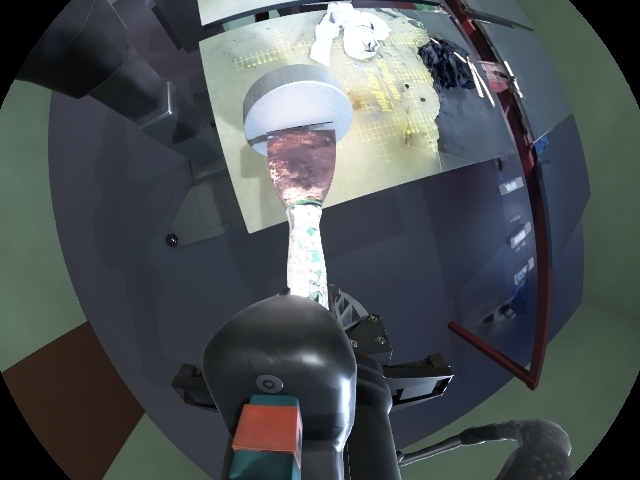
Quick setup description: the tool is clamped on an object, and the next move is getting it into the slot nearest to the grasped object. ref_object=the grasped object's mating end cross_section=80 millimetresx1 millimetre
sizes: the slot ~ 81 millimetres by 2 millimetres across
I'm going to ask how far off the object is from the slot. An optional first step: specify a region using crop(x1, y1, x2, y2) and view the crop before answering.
crop(180, 50, 470, 340)
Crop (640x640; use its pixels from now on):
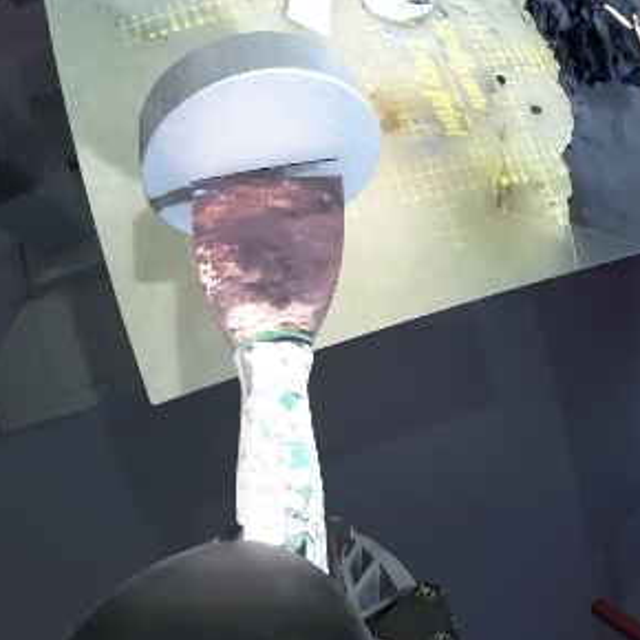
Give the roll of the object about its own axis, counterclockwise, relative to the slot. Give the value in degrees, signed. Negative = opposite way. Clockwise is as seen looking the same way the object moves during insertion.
1
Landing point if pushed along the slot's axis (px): (264, 169)
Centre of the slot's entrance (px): (264, 169)
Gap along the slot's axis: 7 mm
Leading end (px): (267, 178)
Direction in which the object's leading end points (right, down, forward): [-0.07, -0.93, 0.35]
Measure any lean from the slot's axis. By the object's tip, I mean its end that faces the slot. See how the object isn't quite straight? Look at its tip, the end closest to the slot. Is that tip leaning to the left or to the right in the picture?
Right
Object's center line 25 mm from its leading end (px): (268, 211)
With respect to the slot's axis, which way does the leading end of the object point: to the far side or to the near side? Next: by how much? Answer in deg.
5 degrees to the far side
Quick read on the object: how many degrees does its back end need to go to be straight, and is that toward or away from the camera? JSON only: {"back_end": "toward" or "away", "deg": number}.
{"back_end": "away", "deg": 5}
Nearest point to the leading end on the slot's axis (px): (267, 178)
